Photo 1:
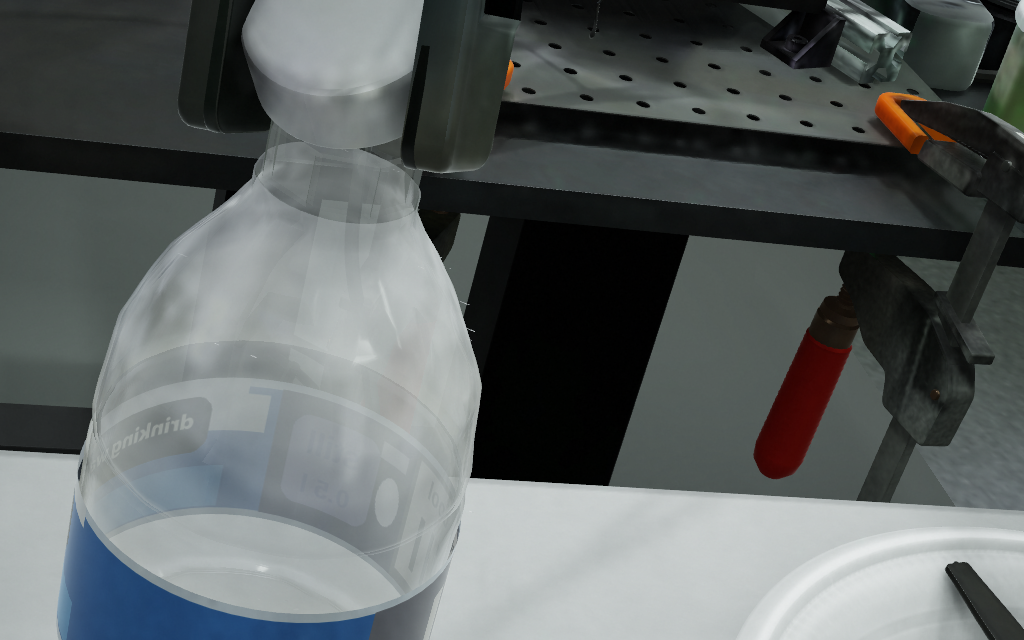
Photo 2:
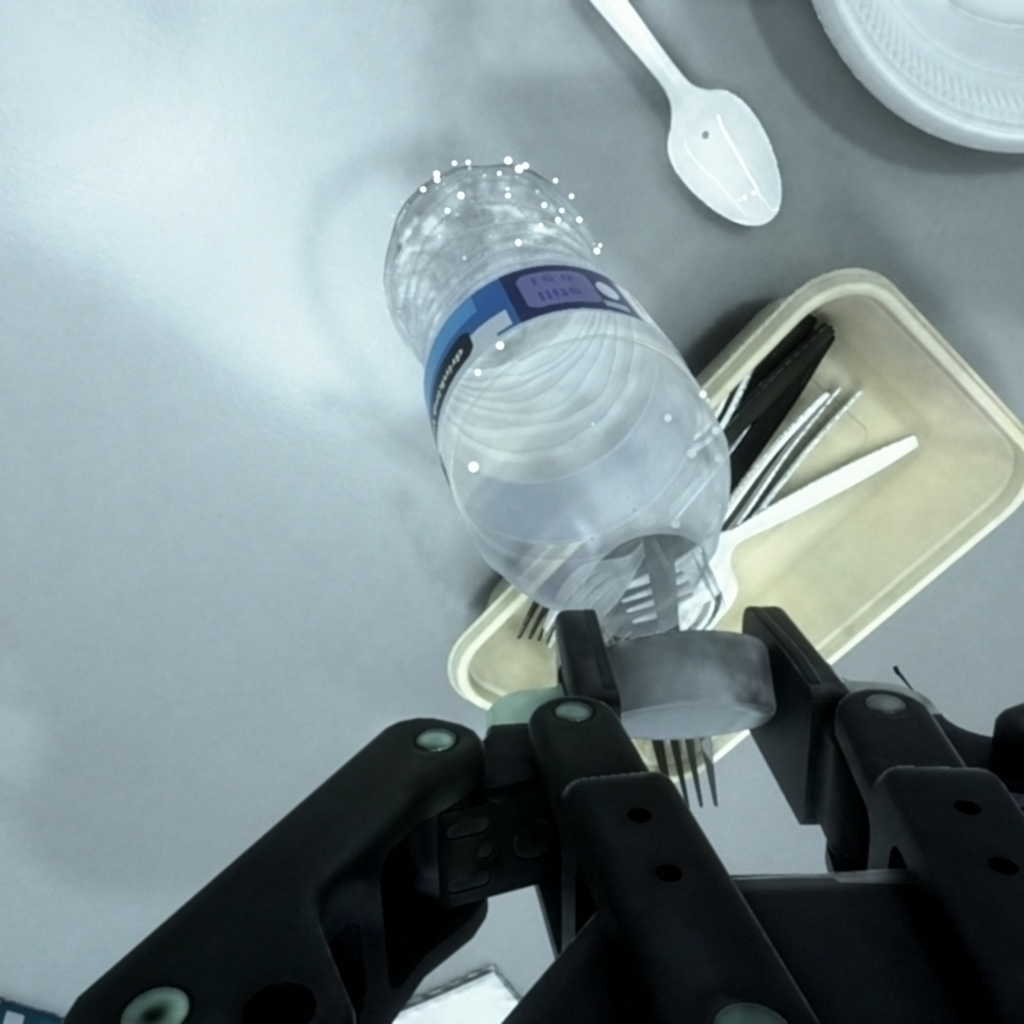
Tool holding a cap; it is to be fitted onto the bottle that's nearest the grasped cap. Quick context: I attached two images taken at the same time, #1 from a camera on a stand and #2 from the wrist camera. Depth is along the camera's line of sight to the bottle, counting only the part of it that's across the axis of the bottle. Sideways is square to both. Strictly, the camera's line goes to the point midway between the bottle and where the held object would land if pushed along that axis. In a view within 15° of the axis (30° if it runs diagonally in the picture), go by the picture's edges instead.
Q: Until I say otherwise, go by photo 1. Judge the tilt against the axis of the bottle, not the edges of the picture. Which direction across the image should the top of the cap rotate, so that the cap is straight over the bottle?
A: Right

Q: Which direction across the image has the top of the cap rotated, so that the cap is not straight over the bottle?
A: Left

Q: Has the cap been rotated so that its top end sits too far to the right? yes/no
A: no

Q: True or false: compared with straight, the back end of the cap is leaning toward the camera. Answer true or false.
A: true

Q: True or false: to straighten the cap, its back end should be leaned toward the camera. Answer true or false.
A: false
